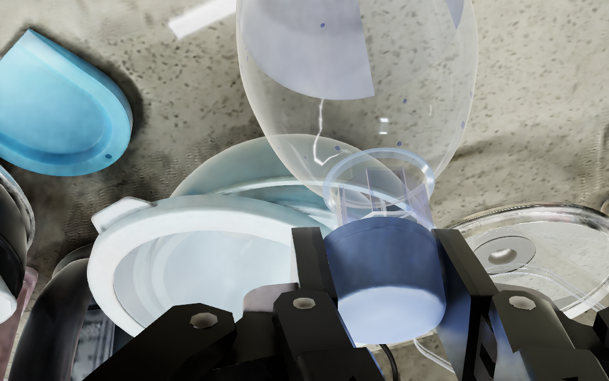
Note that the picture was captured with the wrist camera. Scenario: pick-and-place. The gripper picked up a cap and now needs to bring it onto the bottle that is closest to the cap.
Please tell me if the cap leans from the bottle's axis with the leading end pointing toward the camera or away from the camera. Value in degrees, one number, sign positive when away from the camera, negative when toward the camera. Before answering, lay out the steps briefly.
If it were straight, the cap would be seen about 55° from end-on
It's seen about 56° from end-on
Its back end leans 56 - 55 = 1° away from the camera, so its leading end points toward the camera
Answer: -1
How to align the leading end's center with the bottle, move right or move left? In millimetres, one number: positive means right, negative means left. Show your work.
Leading end at (376, 251), bottle at (386, 239)
Gap along the axis ≈ 3.9 mm
Pushed straight on, it lands at (374, 239)
Its miss has a component of 11.8 px left
Scale that way ≈ 3.93 px/mm
Offset = 11.8 / 3.93 = 3.0 mm
Answer: 3.0
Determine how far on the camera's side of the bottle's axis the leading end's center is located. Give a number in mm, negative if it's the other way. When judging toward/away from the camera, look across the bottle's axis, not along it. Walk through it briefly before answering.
Leading end at (376, 251), bottle at (386, 239)
Gap along the axis ≈ 3.9 mm
Pushed straight on, it lands at (374, 239)
Its miss has a component of 1.8 px toward the camera
Scale that way ≈ 2.31 px/mm
Offset = 1.8 / 2.31 = 0.8 mm
Answer: 0.8
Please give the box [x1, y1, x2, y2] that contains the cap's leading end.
[317, 216, 436, 283]
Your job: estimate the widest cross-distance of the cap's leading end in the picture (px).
120
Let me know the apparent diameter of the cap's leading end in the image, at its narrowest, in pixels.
66
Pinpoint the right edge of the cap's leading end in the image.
(436, 244)
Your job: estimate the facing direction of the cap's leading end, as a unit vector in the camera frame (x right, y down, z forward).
[-0.03, -0.77, 0.63]
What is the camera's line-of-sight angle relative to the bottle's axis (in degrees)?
54
